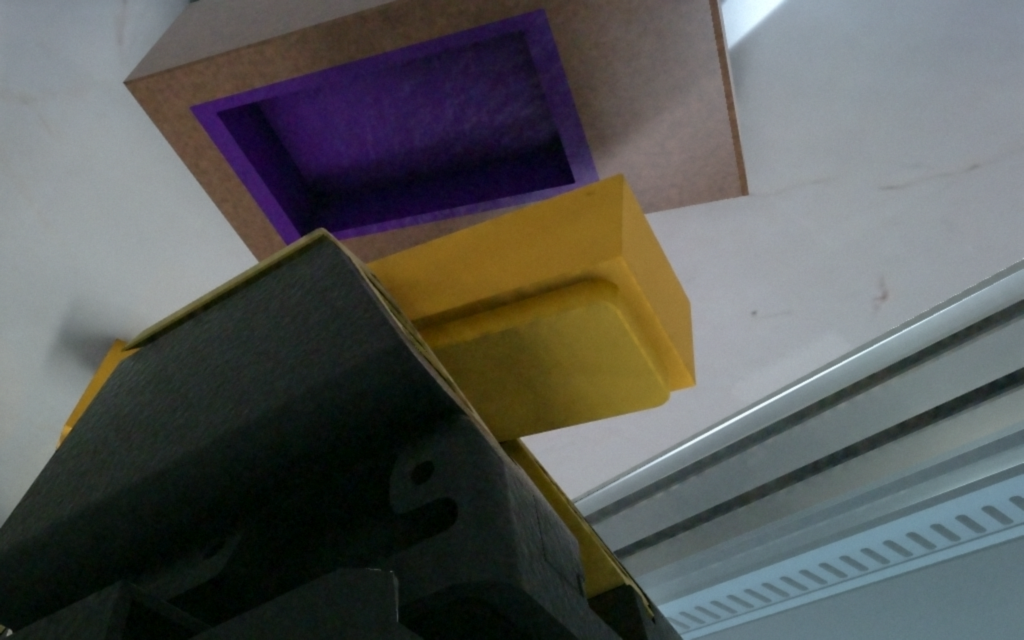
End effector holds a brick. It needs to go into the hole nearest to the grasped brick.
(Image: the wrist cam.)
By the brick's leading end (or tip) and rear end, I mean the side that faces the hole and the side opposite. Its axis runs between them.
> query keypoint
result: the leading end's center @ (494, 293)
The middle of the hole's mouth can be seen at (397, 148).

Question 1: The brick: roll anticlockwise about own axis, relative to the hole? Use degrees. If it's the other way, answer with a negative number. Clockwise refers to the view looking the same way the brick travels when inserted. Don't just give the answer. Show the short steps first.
Across its leading end, its midline runs from (357, 336) to (659, 242)
Matched to the hole, that would run from (343, 319) to (667, 263)
So it's rolled about 9° anticlockwise
So: +9
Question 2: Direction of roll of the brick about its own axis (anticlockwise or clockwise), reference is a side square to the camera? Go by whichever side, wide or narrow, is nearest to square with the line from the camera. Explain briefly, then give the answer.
Across its leading end, its midline runs from (357, 336) to (659, 242)
Square to the camera, that would run from (322, 265) to (664, 321)
So it's rolled about 36° anticlockwise
So: anticlockwise
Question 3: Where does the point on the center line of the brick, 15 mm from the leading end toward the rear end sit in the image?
(484, 355)
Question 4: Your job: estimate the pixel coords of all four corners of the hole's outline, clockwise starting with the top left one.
(215, 112), (522, 28), (576, 183), (302, 238)
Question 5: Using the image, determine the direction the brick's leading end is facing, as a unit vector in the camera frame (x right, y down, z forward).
[0.10, -0.73, 0.67]
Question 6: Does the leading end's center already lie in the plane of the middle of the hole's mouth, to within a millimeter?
no
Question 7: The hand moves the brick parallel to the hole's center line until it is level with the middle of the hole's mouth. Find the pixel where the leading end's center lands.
(515, 179)
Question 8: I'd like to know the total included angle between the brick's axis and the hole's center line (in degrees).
1°
